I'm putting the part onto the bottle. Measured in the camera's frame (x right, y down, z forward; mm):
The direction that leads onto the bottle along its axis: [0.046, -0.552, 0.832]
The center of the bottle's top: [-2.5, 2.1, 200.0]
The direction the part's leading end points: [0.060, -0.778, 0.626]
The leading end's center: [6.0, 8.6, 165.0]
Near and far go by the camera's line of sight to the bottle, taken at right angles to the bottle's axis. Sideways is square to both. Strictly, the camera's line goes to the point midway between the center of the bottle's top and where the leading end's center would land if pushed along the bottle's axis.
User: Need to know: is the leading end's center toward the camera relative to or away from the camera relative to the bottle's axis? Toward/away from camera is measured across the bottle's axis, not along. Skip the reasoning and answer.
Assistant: Toward
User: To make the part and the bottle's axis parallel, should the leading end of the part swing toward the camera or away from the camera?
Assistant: Away
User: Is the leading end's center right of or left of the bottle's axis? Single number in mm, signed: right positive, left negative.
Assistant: 9.3
